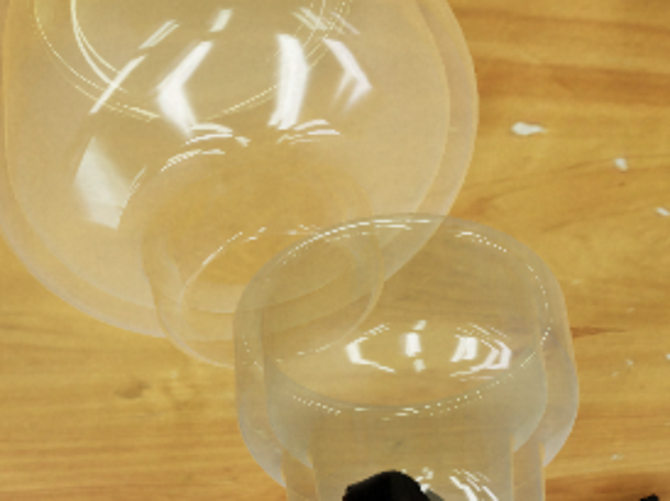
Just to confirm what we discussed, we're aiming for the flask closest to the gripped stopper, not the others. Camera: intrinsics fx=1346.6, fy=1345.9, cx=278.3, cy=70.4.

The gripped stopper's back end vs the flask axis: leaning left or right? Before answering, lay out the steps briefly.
Leading end at (397,320)
20 mm back along its center line: (413,469)
If it were straight, that would be at (447,463)
The difference has a component of 34.3 px left
At about 9.35 px/mm, that's 34.3 / 9.35 = 3.7 mm
Its back end leans asin(3.7 / 20) = 11° that way, so its leading end points right
Answer: left
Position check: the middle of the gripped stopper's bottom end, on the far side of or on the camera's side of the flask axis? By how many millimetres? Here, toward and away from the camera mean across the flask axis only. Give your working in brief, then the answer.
Leading end at (397,320), flask at (275,302)
Gap along the axis ≈ 15.4 mm
Pushed straight on, it lands at (366,226)
Its miss has a component of 46.7 px towards the camera
Scale that way ≈ 5.08 px/mm
Offset = 46.7 / 5.08 = 9.2 mm
Answer: camera's side, 9.2 mm
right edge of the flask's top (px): (383,270)
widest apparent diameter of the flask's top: 224 px
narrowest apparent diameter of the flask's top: 144 px
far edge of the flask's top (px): (297,367)
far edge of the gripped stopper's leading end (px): (420,413)
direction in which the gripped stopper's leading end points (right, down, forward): [-0.01, -0.66, 0.75]
